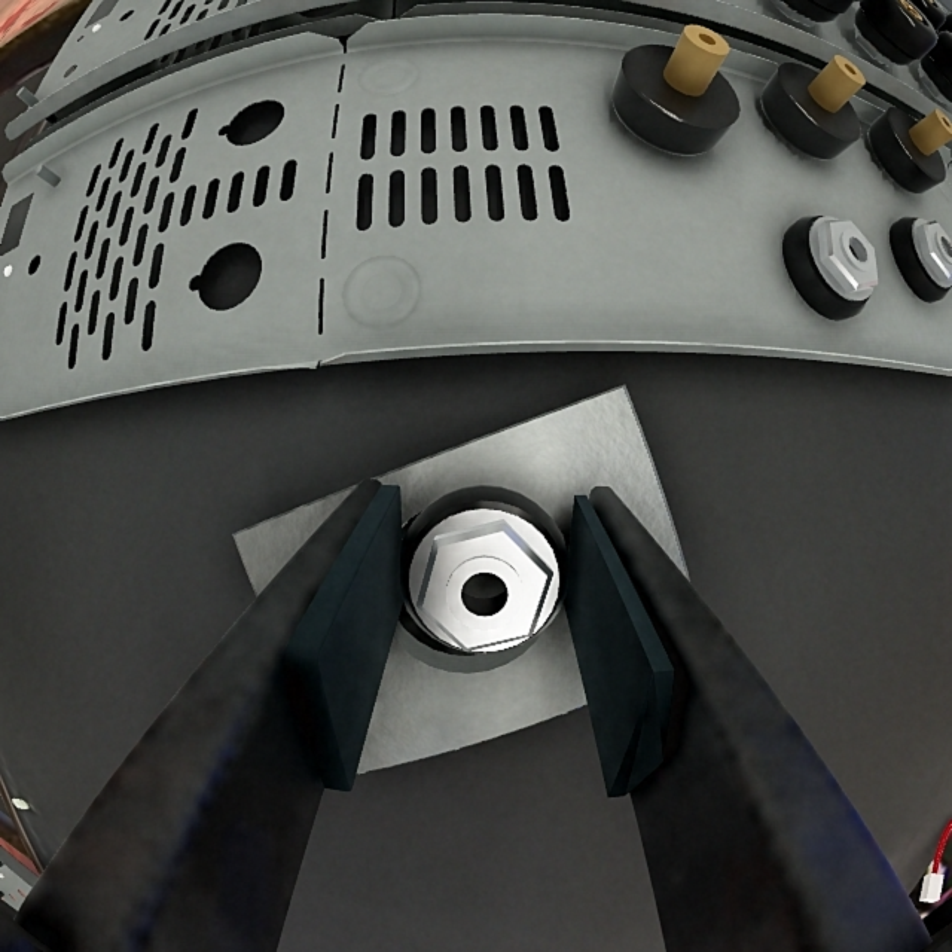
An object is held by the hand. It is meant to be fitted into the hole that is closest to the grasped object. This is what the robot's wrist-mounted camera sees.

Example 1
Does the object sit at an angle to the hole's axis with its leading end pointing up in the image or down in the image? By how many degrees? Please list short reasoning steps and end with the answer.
Leading end at [483, 567]
10 mm back along its center line: [484, 584]
If it were straight, that would be at [485, 580]
The difference has a component of 4.1 px down in the image
At about 6.16 px/mm, that's 4.1 / 6.16 = 0.7 mm
Its tail end leans asin(0.7 / 10) = 4° that way, so its leading end points up in the image
Answer: up, 4°

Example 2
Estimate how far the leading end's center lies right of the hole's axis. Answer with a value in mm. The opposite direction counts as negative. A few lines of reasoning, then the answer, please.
Leading end at [483, 567], hole at [465, 590]
Gap along the axis ≈ 2.0 mm
Pushed straight in, it lands at [483, 565]
Its miss has a component of 17.7 px right
Scale that way ≈ 5.48 px/mm
Offset = 17.7 / 5.48 = 3.2 mm
Answer: 3.2

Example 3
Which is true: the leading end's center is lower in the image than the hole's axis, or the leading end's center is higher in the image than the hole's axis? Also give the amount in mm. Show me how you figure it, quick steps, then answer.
Leading end at [483, 567], hole at [465, 590]
Gap along the axis ≈ 2.0 mm
Pushed straight in, it lands at [483, 565]
Its miss has a component of 25.0 px up in the image
Scale that way ≈ 5.31 px/mm
Offset = 25.0 / 5.31 = 4.7 mm
Answer: higher, 4.7 mm
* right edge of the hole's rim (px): [555, 589]
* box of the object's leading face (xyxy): [401, 485, 566, 643]
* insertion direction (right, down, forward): [-0.01, 0.00, 1.00]
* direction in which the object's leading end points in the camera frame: [0.00, -0.07, 1.00]
